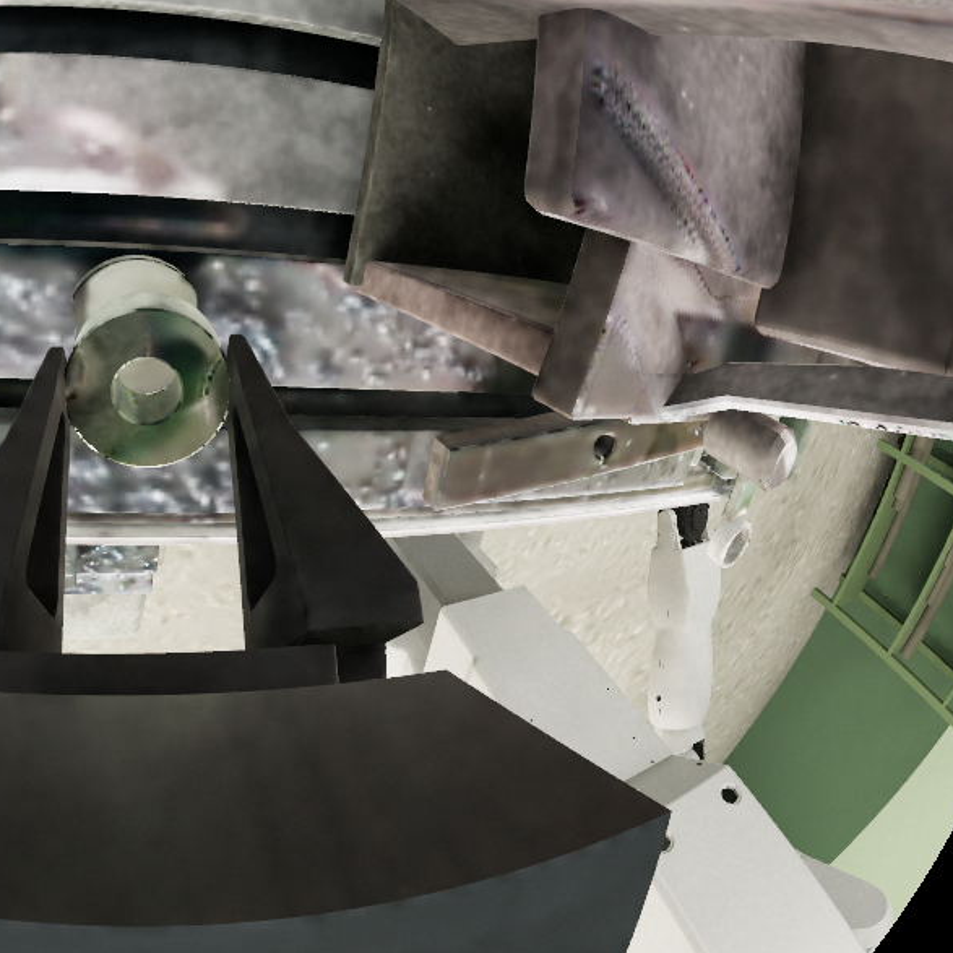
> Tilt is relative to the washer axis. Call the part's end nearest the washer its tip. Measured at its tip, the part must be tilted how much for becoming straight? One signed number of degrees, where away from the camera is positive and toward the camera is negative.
-3°
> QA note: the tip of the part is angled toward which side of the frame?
Right
